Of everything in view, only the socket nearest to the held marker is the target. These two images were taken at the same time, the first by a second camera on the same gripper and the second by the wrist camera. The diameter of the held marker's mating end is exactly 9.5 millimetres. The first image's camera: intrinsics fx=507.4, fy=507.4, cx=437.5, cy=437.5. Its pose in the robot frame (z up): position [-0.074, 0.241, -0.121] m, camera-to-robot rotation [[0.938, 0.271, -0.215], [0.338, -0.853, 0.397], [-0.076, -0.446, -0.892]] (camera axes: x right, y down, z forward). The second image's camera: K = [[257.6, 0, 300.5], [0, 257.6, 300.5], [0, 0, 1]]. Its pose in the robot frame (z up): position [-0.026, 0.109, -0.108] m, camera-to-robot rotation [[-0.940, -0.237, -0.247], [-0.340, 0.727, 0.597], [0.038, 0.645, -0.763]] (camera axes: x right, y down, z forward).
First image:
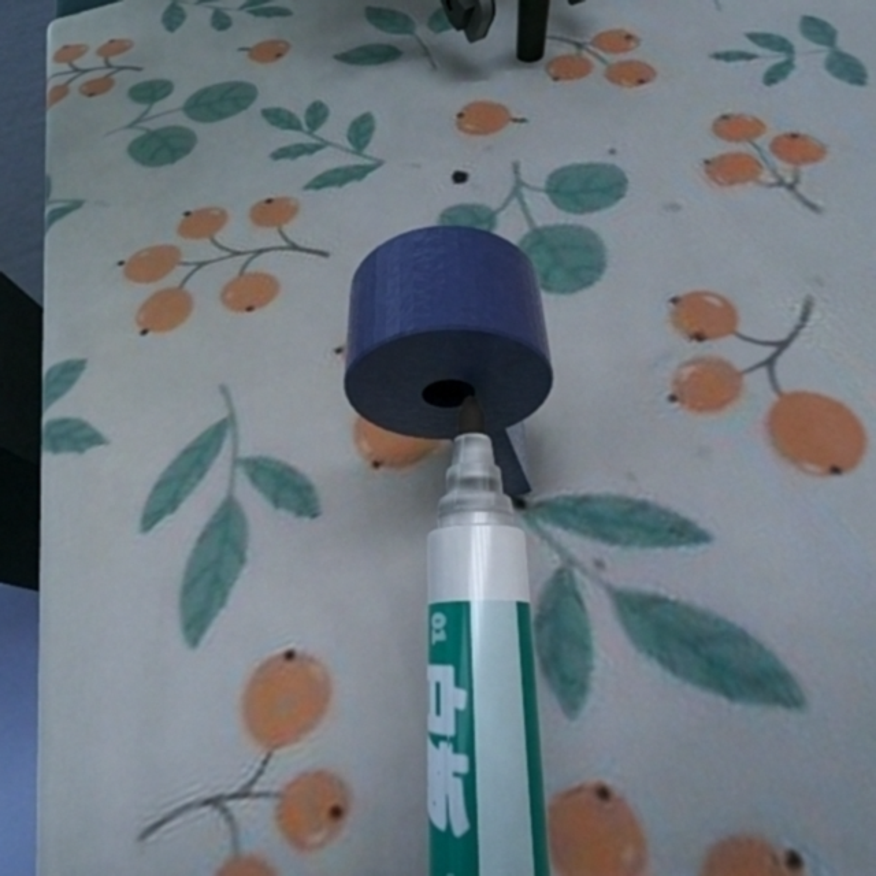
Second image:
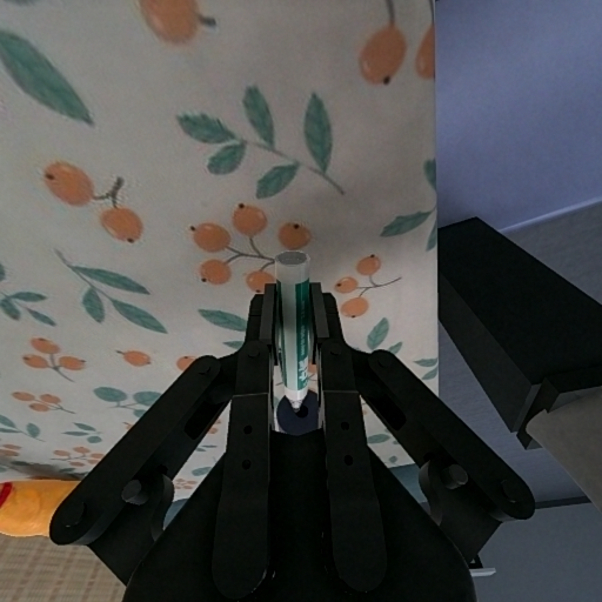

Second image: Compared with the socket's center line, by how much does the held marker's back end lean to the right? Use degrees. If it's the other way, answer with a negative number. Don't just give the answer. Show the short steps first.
Leading end at (296, 410)
50 mm back along its center line: (295, 367)
If it were straight, that would be at (293, 372)
The difference has a component of 1.8 px to the right
At about 1.57 px/mm, that's 1.8 / 1.57 = 1.1 mm
Its back end leans asin(1.1 / 50) = 1° that way, so its leading end points to the left
=> 1

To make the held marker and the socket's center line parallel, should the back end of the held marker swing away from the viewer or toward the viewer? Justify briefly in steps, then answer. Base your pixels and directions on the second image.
Leading end at (296, 410)
50 mm back along its center line: (295, 367)
If it were straight, that would be at (293, 372)
The difference has a component of 4.3 px away from the viewer
At about 1.33 px/mm, that's 4.3 / 1.33 = 3.2 mm
Its back end leans asin(3.2 / 50) = 4° that way, so its leading end points toward the viewer
=> toward

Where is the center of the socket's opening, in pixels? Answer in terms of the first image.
(448, 394)

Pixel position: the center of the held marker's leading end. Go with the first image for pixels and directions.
(470, 398)

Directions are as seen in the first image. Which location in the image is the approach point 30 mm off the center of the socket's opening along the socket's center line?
(455, 552)

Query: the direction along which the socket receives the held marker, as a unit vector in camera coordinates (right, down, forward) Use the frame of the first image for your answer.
[-0.03, -0.89, 0.45]

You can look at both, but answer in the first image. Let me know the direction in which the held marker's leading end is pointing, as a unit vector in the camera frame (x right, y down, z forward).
[-0.01, -0.92, 0.39]

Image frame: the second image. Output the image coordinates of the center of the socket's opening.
(301, 411)

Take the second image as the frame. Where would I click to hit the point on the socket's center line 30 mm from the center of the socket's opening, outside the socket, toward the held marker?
(300, 390)

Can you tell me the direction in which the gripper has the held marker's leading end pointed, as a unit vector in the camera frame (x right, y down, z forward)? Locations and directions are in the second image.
[0.01, 0.80, 0.59]

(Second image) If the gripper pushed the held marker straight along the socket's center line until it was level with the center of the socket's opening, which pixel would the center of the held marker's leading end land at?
(296, 411)

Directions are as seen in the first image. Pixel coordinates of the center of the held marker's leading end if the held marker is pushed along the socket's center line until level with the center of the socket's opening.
(470, 393)

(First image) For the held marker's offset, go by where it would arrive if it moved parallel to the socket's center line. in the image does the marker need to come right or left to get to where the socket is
left

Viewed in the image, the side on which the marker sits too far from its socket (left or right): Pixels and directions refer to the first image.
Right
